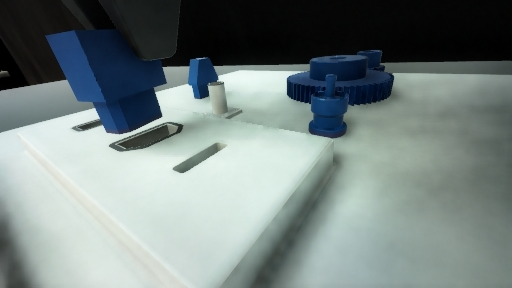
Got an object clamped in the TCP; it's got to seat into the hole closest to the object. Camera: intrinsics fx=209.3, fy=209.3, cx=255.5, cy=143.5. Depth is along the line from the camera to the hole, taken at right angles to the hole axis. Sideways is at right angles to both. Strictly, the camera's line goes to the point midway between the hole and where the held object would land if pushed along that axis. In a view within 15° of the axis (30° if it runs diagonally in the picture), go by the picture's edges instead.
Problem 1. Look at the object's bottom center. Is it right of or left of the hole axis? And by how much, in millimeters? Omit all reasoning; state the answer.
2.5 mm left

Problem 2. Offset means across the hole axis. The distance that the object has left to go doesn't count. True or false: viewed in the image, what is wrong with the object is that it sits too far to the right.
False
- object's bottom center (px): (138, 123)
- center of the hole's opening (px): (151, 135)
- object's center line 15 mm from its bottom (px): (120, 75)
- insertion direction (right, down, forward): [0.08, 0.89, 0.45]
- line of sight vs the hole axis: 70°
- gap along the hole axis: 5.5 mm
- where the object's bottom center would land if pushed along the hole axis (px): (144, 138)
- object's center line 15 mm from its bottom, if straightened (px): (121, 75)
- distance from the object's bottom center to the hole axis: 2.6 mm
